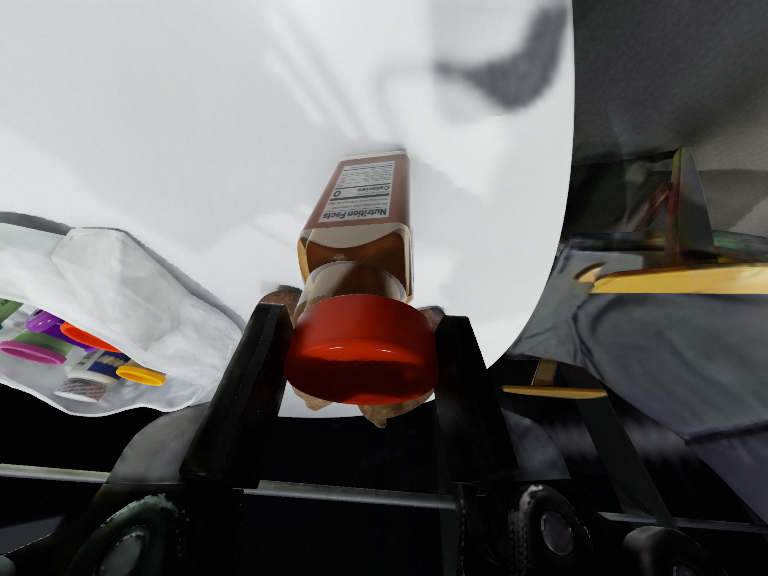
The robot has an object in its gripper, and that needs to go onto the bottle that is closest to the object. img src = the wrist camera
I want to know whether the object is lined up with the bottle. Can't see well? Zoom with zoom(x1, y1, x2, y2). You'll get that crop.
zoom(260, 220, 500, 460)
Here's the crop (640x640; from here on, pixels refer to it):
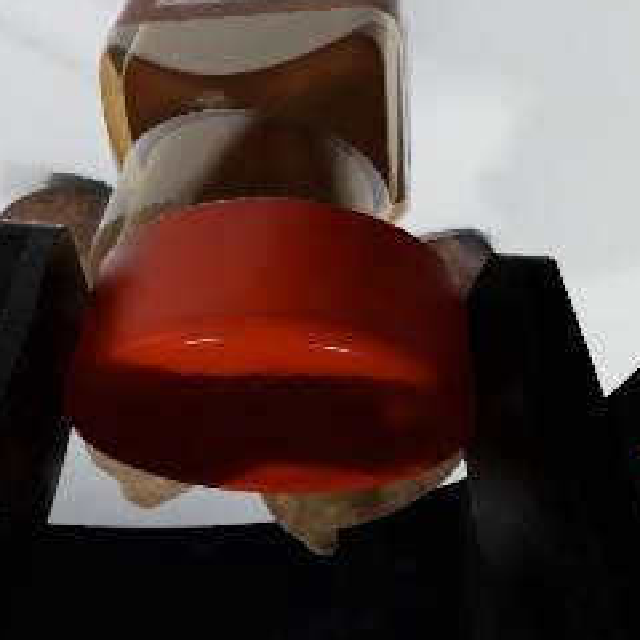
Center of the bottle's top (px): (240, 295)
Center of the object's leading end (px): (283, 313)
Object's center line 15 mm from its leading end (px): (274, 436)
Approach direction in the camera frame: [0.07, -0.75, 0.66]
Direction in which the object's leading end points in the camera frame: [0.01, -0.74, 0.67]
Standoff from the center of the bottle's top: 0.0028 m
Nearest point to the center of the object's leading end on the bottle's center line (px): (236, 314)
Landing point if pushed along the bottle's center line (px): (285, 293)
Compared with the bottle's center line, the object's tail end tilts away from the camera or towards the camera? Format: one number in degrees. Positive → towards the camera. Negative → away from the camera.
1
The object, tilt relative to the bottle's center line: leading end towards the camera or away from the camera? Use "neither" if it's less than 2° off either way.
neither
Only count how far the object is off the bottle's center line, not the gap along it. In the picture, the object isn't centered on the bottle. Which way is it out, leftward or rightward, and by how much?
Rightward, 5.7 mm
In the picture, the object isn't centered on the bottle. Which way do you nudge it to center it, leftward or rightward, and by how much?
Leftward, 5.7 mm
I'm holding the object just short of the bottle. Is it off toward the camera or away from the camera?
It's off toward the camera.
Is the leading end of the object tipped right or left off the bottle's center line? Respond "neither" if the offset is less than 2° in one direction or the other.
Left
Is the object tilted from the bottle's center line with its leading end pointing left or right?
Left
